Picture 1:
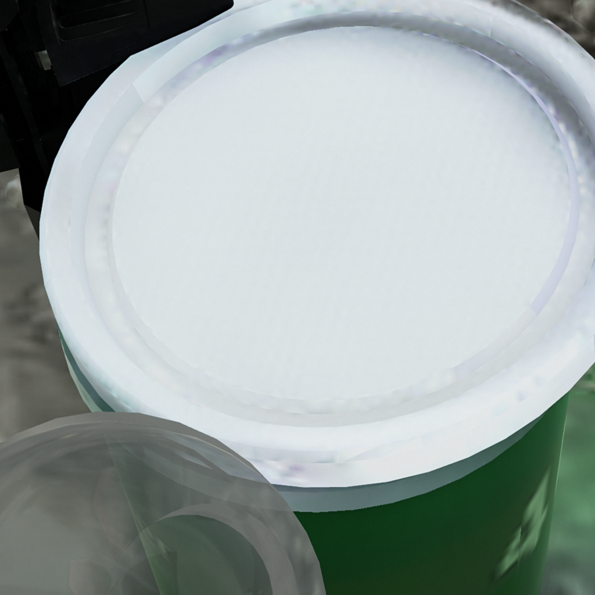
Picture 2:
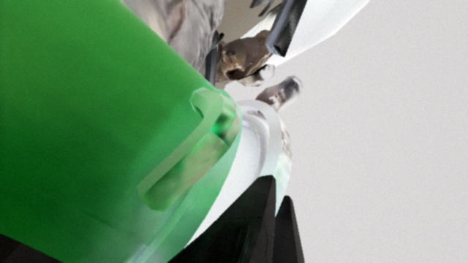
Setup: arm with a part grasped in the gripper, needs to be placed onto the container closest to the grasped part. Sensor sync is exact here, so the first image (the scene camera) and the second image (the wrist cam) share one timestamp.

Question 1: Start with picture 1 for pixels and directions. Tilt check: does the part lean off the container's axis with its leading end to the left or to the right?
right
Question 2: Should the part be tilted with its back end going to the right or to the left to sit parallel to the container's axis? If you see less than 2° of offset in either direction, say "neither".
right
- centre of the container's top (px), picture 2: [157, 177]
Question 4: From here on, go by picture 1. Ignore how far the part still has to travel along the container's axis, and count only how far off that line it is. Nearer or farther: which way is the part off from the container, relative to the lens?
Farther
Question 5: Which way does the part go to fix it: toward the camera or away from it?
Toward the camera, 7.2 mm.
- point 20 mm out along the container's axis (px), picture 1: [318, 231]
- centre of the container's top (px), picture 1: [321, 267]
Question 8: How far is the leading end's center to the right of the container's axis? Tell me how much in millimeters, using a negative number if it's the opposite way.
9.1
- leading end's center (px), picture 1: [343, 224]
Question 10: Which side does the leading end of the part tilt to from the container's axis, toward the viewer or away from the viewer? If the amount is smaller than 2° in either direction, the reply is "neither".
away
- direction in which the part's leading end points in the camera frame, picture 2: [-0.57, -0.70, -0.44]
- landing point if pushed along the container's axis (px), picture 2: [165, 167]
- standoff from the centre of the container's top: 14.3 mm
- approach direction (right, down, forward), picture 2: [-0.64, -0.62, -0.45]
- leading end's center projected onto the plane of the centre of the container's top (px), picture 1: [345, 249]
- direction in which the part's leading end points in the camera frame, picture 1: [0.14, 0.56, 0.82]
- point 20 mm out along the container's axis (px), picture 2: [174, 188]
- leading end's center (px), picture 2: [177, 175]
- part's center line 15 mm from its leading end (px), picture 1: [337, 199]
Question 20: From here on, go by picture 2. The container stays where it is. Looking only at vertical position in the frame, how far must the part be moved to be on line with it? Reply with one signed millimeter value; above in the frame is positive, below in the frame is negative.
-11.6 mm
